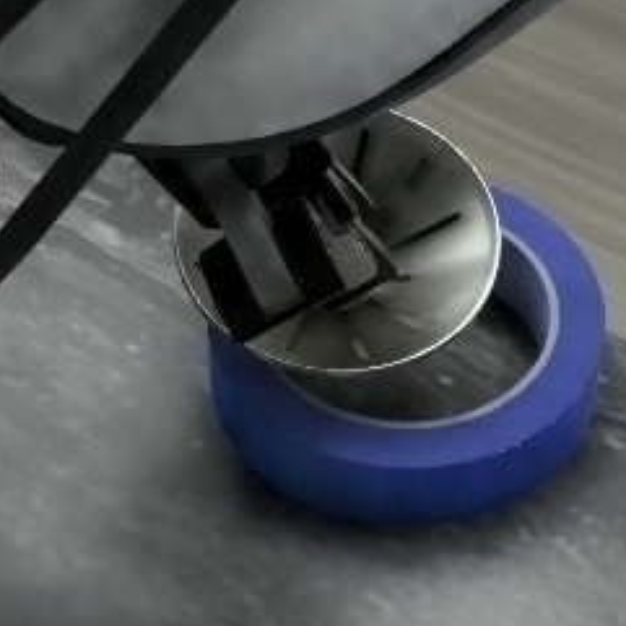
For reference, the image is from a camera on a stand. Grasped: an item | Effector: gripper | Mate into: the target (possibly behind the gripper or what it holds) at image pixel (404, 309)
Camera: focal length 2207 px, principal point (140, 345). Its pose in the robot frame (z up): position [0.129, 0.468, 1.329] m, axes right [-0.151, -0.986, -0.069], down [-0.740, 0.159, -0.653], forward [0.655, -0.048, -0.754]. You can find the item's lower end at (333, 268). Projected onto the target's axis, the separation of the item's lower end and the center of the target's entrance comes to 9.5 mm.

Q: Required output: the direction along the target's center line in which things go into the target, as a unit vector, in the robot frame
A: [0.00, 0.00, -1.00]
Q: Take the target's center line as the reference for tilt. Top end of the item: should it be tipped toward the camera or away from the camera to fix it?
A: away
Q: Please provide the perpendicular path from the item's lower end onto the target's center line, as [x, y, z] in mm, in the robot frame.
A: [-9.9, -17.1, 0.0]
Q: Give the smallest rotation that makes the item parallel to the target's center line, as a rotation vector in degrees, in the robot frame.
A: [-1, 10, 0]
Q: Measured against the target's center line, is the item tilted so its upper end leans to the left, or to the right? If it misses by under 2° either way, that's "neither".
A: right
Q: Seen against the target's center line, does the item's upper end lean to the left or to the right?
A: right
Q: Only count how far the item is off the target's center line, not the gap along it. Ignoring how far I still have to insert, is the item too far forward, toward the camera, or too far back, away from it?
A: It's too far back.
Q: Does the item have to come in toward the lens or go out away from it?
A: in
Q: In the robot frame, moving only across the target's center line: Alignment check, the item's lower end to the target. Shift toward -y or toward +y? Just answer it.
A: -y
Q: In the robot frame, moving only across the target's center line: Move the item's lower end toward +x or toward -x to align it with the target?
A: -x
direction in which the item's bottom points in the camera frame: [0.02, 0.52, 0.86]
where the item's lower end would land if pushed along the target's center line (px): (333, 292)
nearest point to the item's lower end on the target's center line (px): (405, 285)
